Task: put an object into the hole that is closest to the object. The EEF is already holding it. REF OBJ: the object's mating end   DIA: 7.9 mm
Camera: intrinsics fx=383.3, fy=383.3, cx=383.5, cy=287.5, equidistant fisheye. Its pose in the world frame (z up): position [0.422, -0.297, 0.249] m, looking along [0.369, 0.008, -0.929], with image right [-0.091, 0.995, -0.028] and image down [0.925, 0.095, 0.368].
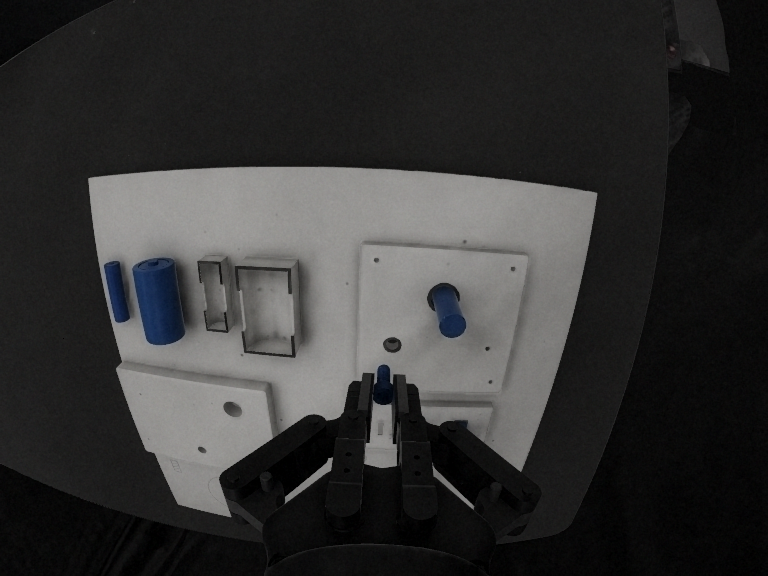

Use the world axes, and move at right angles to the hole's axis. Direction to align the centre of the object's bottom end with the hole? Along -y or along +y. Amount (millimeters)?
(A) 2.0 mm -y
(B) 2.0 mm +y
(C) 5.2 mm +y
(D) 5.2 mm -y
C
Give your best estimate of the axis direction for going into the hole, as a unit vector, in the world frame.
[0.00, 0.00, -1.00]
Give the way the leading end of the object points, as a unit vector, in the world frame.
[0.00, -0.02, -1.00]
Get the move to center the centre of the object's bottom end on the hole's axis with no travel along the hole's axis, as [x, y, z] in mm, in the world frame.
[1.3, 5.2, 0.0]
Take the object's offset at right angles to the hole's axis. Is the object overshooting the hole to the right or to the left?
left
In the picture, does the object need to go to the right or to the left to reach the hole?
It needs to go to the right.
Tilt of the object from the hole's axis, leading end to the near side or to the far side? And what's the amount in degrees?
0°
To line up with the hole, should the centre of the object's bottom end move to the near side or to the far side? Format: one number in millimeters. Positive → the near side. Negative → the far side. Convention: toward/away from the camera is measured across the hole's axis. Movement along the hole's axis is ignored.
-1.6
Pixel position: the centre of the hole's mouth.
(392, 345)
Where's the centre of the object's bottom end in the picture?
(383, 369)
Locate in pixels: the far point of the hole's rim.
(392, 350)
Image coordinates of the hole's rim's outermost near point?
(392, 339)
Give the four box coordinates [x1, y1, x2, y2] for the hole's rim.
[386, 339, 398, 350]
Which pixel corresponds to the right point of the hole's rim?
(398, 345)
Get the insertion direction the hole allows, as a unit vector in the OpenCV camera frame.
[0.03, -0.37, 0.93]
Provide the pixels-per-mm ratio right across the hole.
1.4
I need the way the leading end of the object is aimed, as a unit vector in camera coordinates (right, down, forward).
[0.01, -0.37, 0.93]
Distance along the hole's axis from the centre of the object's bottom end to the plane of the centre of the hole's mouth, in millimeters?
33.9 mm
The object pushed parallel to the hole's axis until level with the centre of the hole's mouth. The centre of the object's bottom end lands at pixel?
(385, 342)
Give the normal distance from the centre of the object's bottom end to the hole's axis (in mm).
5.3 mm
